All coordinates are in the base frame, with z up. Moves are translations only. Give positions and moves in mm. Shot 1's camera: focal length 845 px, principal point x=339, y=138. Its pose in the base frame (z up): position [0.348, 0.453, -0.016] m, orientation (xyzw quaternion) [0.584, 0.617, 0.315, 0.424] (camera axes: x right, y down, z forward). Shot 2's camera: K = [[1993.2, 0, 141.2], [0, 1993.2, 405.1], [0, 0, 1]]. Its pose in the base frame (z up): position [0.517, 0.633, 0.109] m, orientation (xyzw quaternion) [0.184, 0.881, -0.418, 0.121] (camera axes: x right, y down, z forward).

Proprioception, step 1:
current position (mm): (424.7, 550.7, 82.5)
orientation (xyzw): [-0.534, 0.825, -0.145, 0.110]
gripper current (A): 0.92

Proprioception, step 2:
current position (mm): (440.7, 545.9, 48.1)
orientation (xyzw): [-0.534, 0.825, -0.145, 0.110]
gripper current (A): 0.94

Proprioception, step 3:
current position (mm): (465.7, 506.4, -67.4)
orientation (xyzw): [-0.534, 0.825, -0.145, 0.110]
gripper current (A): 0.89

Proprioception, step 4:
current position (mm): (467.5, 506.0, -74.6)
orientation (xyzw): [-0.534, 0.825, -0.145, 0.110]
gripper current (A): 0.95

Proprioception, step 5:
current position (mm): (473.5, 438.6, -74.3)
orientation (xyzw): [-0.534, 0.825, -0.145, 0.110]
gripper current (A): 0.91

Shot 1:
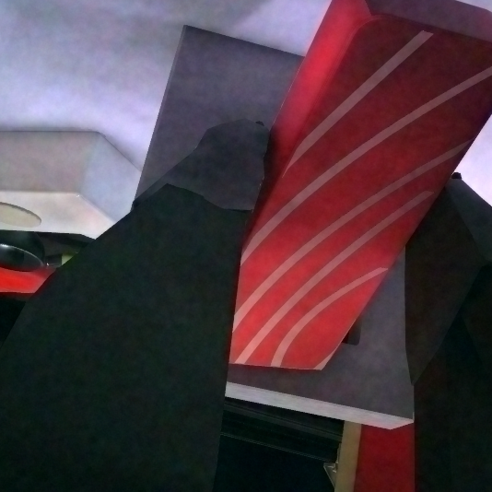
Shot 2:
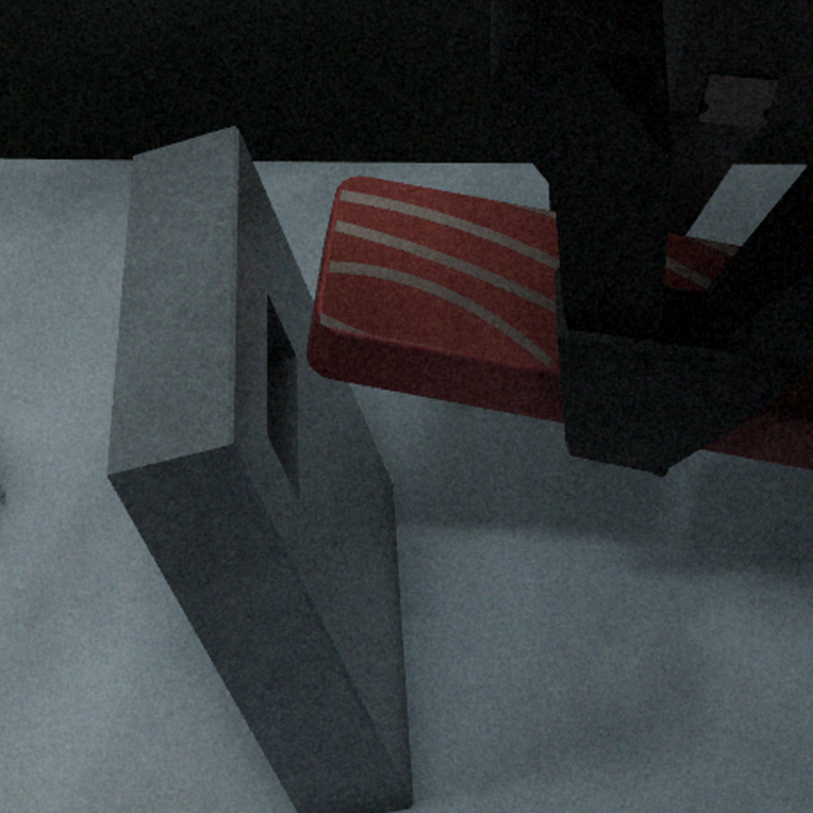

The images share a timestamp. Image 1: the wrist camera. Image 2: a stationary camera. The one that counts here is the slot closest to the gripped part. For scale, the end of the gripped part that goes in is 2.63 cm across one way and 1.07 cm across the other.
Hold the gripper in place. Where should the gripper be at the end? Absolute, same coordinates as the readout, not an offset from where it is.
(473.5, 438.6, -74.3)
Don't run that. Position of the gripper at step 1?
(424.7, 550.7, 82.5)
